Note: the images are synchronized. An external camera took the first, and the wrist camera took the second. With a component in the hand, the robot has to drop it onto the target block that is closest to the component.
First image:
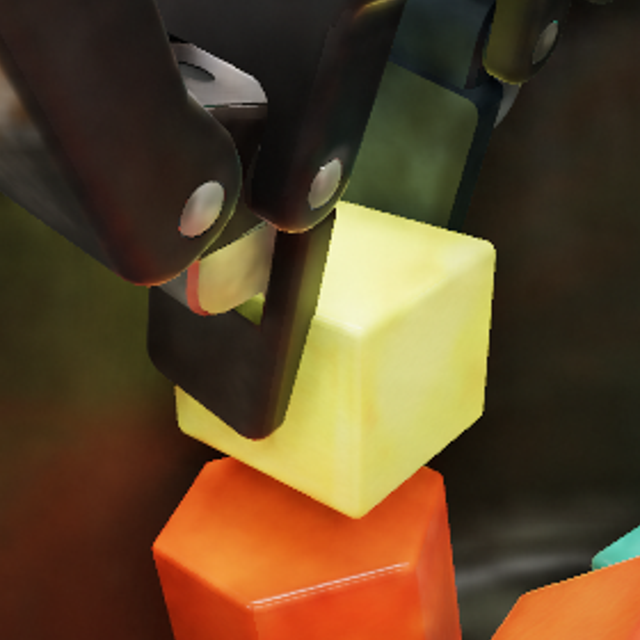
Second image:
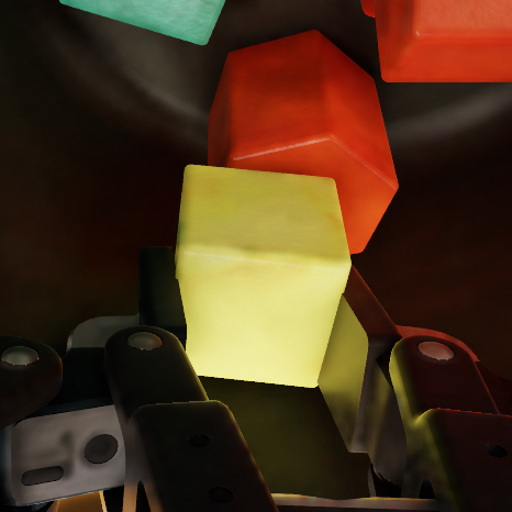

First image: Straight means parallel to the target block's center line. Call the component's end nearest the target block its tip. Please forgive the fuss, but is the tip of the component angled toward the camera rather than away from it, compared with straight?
No
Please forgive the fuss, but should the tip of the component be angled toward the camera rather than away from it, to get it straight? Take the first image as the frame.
Yes
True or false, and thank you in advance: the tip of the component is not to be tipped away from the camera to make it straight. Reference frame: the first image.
True
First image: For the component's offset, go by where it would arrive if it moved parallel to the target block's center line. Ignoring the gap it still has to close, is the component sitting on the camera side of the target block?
No
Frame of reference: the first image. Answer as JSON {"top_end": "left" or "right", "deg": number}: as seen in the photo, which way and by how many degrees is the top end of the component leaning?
{"top_end": "right", "deg": 7}
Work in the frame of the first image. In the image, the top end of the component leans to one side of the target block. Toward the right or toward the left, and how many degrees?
Toward the right, 7°
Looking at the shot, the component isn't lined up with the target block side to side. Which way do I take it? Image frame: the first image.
Left
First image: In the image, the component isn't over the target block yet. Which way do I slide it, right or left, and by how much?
Left, 6 mm
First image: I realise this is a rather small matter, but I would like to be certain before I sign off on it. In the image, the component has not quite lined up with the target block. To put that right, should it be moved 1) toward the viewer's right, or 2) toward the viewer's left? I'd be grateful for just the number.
2
